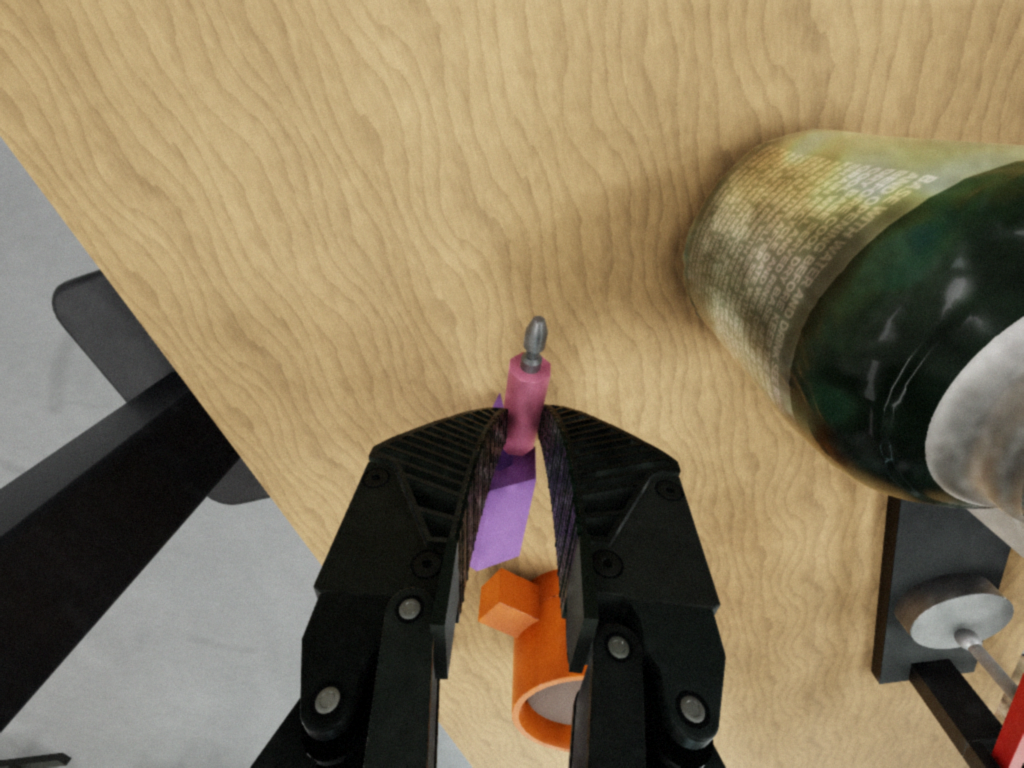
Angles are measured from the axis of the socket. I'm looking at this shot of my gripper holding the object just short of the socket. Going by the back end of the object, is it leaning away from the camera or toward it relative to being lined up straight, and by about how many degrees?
Toward the camera, 19°
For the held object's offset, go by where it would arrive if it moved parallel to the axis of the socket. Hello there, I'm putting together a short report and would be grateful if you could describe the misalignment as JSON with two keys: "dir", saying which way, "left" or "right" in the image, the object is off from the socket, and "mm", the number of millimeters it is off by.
{"dir": "right", "mm": 7.1}
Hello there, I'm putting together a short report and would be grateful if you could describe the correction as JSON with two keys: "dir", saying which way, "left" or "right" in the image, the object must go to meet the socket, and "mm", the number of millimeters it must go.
{"dir": "left", "mm": 7.1}
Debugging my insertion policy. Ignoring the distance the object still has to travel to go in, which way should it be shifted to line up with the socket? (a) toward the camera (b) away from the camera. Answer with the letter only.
a
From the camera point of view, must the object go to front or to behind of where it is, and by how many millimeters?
To front, 7.1 mm
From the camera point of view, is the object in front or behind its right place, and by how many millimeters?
Behind, 7.1 mm
